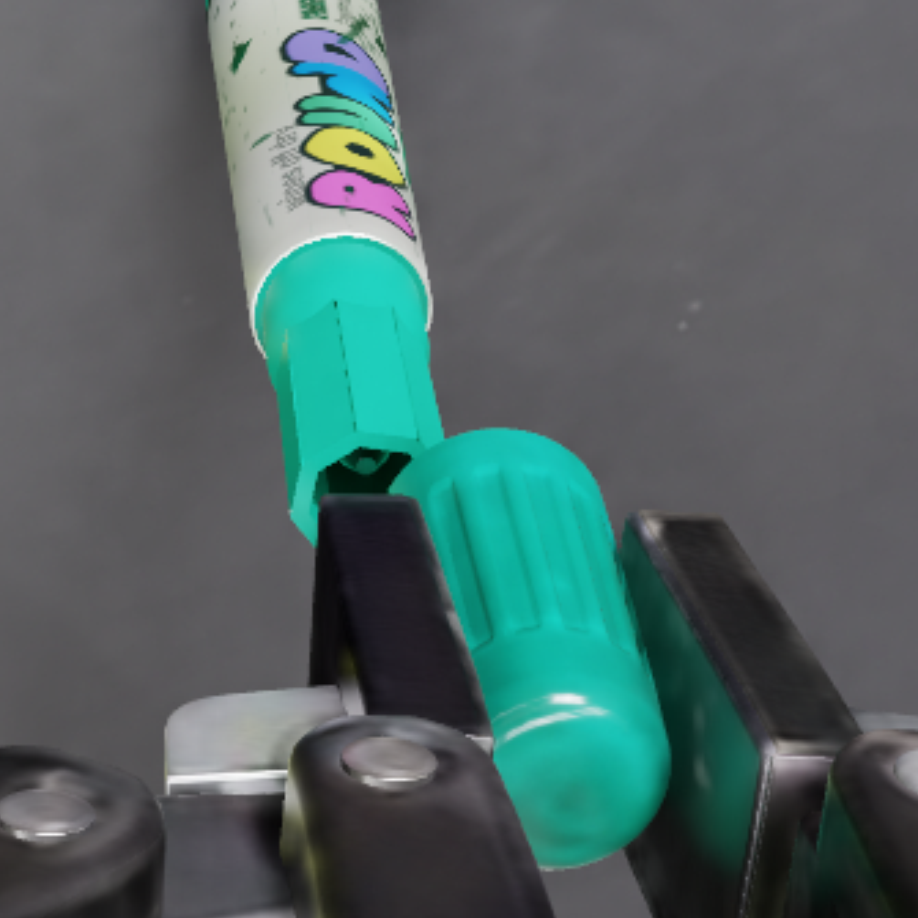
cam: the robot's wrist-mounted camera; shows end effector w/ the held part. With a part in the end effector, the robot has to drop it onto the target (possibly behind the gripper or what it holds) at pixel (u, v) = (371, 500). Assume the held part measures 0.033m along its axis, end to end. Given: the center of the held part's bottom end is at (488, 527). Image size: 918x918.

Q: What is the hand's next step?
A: Tilt the part's back end 3° away from the viewer, pivoting on its leading end. Shift the part 8.3 mm to the left. Then guide it straight on.

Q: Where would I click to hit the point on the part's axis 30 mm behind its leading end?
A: (551, 767)

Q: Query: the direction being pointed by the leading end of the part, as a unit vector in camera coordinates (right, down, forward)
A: [0.00, -0.45, 0.89]

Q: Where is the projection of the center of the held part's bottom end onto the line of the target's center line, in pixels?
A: (380, 553)

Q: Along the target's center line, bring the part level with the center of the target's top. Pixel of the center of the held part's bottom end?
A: (475, 475)
